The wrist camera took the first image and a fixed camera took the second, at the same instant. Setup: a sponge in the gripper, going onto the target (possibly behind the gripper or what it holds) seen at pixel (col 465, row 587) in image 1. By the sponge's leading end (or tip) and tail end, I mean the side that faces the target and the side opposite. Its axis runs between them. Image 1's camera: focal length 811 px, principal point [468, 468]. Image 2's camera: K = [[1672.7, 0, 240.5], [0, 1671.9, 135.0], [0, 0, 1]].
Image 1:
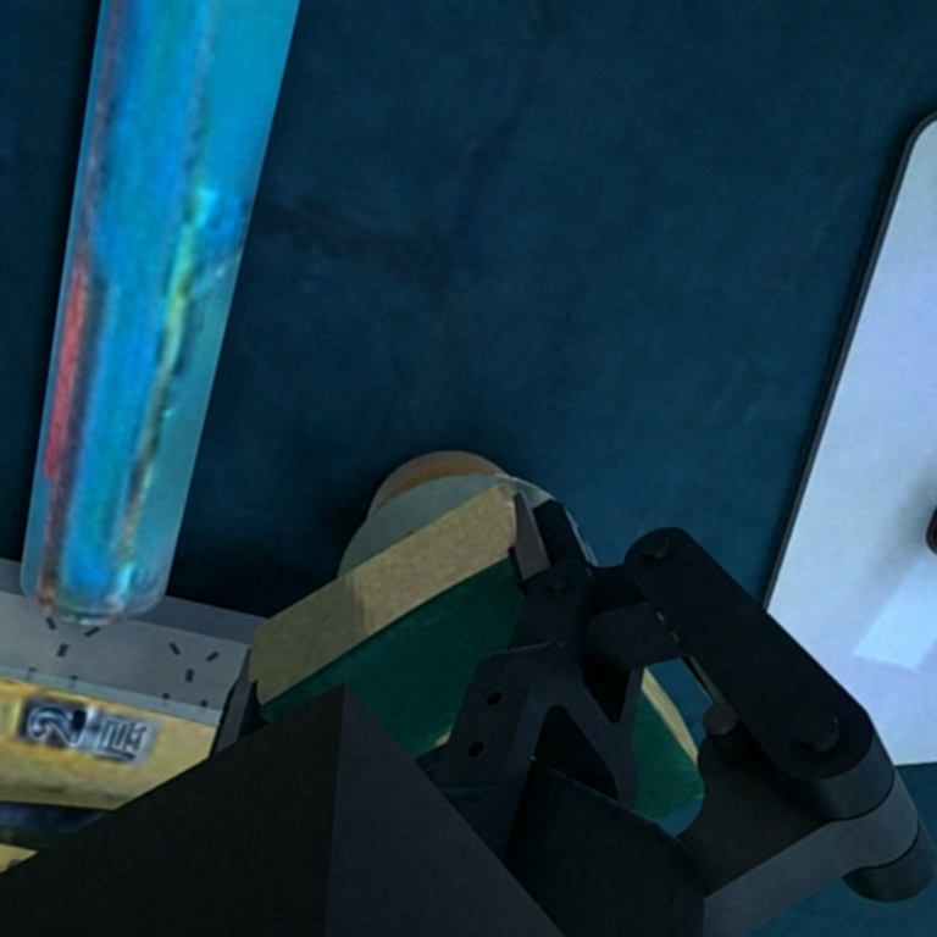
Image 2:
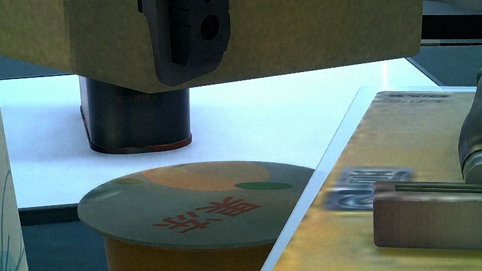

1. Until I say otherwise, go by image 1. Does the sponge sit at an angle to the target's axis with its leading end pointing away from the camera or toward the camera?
toward
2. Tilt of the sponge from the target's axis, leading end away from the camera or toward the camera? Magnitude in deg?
toward, 6 degrees
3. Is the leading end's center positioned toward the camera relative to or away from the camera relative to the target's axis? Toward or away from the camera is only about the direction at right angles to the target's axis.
toward
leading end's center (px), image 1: [490, 673]
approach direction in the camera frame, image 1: [-0.18, -0.45, 0.87]
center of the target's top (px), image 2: [217, 199]
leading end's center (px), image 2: [203, 54]
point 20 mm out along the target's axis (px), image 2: [214, 133]
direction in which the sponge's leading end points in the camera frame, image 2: [-0.06, 0.97, 0.21]
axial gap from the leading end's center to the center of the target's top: 43.9 mm
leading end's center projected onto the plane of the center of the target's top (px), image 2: [210, 200]
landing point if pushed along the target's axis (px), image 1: [463, 581]
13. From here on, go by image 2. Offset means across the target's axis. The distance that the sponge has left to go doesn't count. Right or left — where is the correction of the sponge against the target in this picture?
Right
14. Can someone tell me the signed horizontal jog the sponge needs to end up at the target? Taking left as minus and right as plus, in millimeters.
+2.0 mm
